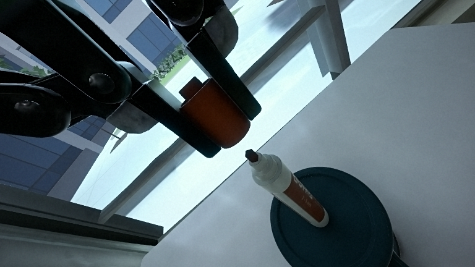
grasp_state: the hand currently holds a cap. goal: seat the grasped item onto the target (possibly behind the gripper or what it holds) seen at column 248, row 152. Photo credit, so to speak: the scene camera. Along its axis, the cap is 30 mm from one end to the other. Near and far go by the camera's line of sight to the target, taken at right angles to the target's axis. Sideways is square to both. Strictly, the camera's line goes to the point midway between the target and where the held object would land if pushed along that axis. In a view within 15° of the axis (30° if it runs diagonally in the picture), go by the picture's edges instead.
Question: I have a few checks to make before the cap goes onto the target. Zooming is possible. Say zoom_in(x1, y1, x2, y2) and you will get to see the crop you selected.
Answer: zoom_in(180, 80, 280, 180)
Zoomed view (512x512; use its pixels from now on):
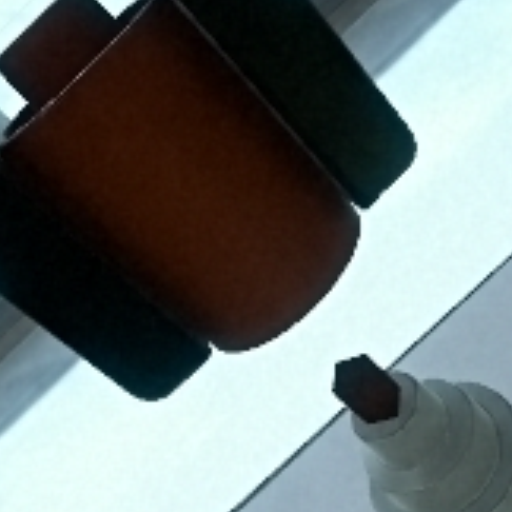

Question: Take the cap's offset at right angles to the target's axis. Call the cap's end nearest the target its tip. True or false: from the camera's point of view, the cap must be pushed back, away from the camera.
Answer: False

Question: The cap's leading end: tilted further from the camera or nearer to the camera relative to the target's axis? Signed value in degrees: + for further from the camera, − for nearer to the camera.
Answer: -11

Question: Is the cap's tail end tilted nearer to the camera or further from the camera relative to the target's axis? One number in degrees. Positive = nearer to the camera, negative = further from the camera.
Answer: -11

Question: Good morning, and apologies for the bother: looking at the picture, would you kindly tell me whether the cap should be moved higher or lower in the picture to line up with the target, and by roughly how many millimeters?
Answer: Lower, by 2.4 mm

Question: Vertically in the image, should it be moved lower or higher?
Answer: Lower
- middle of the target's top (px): (348, 372)
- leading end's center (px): (284, 277)
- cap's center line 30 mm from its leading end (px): (34, 23)
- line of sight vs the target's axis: 47°
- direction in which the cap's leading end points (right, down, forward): [0.63, 0.65, 0.42]
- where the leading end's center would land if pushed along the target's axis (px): (327, 318)
